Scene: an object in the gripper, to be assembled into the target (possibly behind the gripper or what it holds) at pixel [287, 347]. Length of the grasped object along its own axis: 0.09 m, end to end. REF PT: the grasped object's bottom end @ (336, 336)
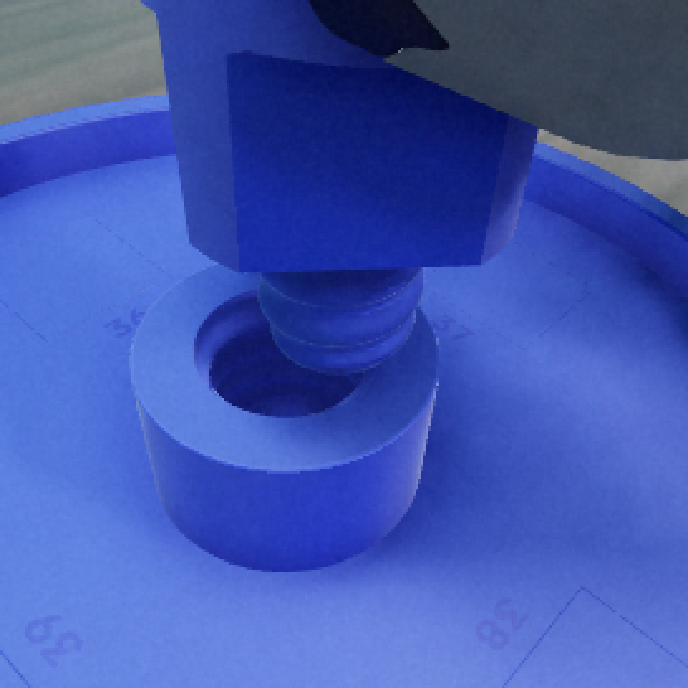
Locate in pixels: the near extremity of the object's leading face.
(337, 381)

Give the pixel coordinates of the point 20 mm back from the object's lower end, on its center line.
(340, 219)

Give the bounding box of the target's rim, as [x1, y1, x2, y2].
[192, 287, 376, 417]

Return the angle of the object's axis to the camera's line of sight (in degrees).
46

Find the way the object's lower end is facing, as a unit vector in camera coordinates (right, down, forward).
[-0.09, 0.69, 0.72]

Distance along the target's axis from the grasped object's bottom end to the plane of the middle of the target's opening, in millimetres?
2 mm

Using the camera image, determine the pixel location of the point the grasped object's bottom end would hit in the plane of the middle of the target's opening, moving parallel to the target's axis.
(335, 344)

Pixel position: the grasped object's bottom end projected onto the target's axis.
(287, 339)

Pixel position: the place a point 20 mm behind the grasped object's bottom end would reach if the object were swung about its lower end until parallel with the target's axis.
(341, 220)

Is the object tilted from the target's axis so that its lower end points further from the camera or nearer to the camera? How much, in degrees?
1 degree nearer

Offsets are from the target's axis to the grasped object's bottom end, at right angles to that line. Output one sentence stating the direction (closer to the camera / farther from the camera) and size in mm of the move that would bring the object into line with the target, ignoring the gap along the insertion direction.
Move it 1 mm closer to the camera.

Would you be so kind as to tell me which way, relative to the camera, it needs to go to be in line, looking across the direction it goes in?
Toward the camera

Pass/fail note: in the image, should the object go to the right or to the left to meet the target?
To the left

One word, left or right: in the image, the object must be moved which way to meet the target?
left
